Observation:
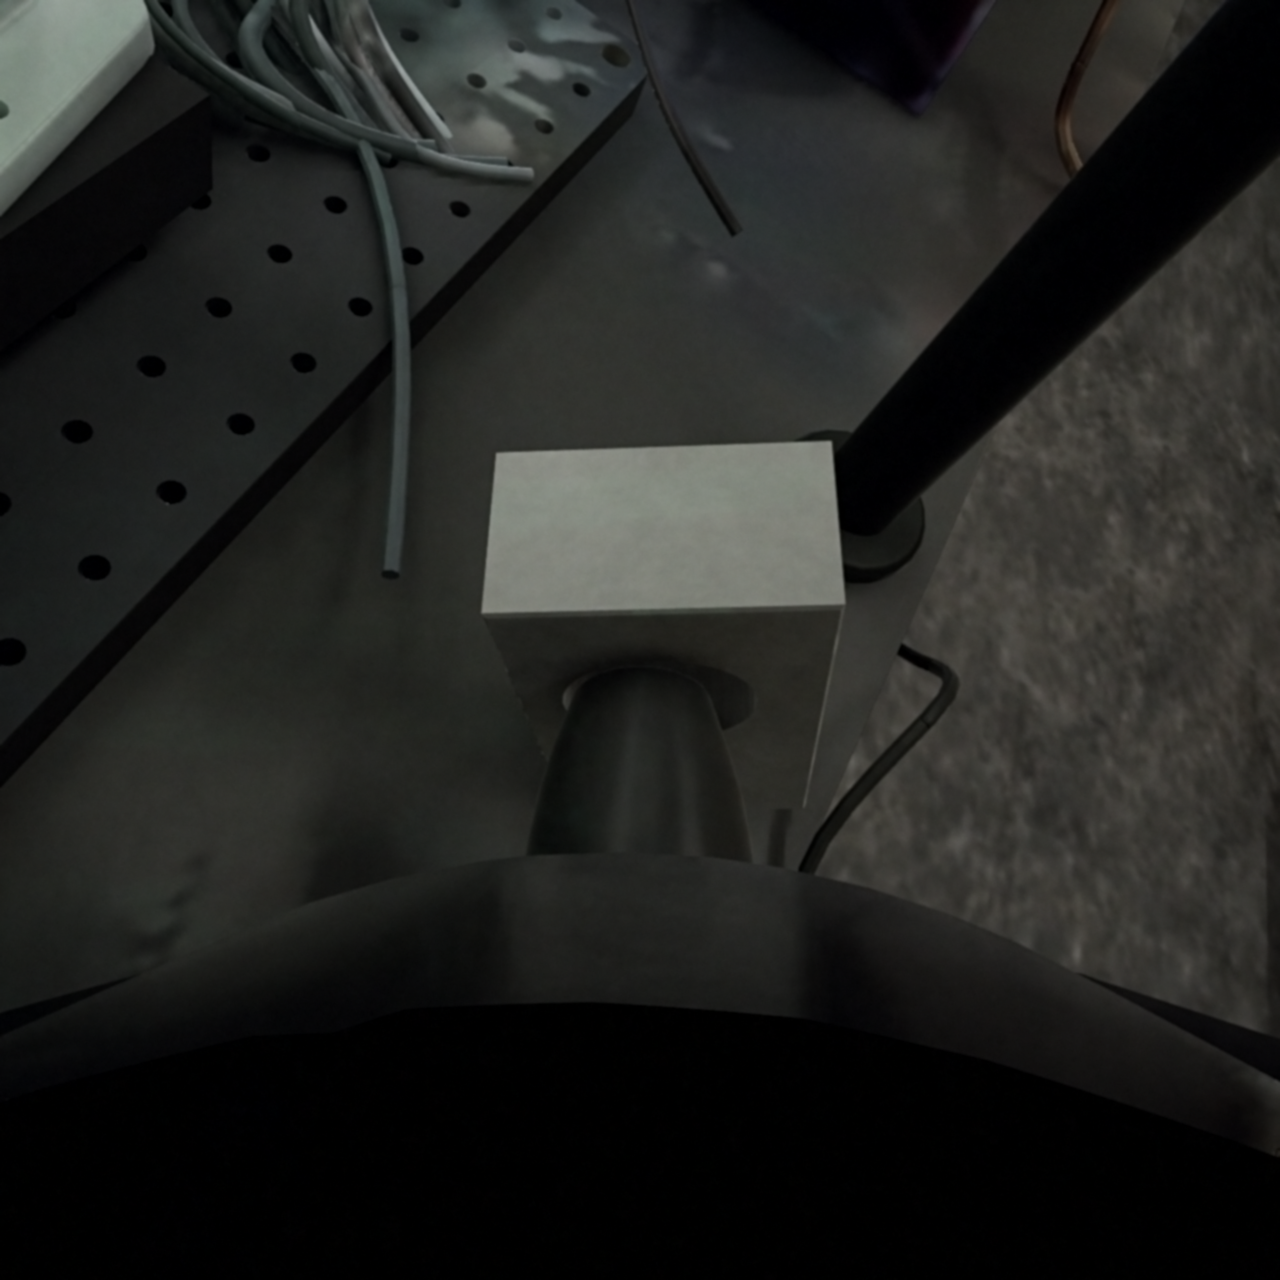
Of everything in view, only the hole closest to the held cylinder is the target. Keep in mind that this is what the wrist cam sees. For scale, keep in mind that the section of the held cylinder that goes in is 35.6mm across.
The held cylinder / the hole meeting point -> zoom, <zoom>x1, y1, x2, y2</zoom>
<zoom>500, 570, 890, 960</zoom>
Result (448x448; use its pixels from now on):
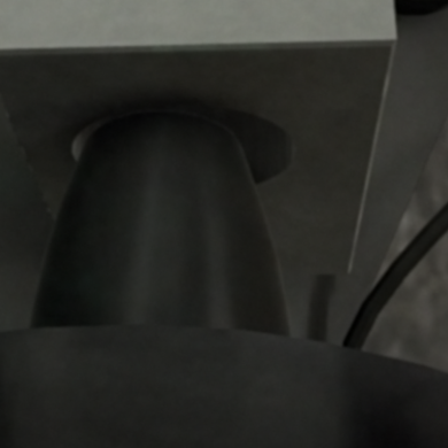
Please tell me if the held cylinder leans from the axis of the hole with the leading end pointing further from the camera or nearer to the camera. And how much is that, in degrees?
further, 4°
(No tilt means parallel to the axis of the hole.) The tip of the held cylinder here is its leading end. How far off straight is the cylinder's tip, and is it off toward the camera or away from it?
4°, away from the camera
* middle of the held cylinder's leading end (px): (162, 143)
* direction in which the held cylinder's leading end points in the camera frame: [0.01, -0.85, 0.52]
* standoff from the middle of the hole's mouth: 2.5 mm
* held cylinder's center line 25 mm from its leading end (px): (160, 292)
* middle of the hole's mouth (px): (183, 153)
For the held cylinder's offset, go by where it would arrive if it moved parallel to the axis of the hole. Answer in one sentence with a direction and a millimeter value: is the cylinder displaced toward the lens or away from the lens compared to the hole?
It is displaced 9.2 mm toward the lens.
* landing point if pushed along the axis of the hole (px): (162, 129)
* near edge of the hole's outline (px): (185, 104)
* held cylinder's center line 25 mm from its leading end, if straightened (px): (160, 296)
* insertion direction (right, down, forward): [0.01, -0.89, 0.46]
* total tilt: 4°
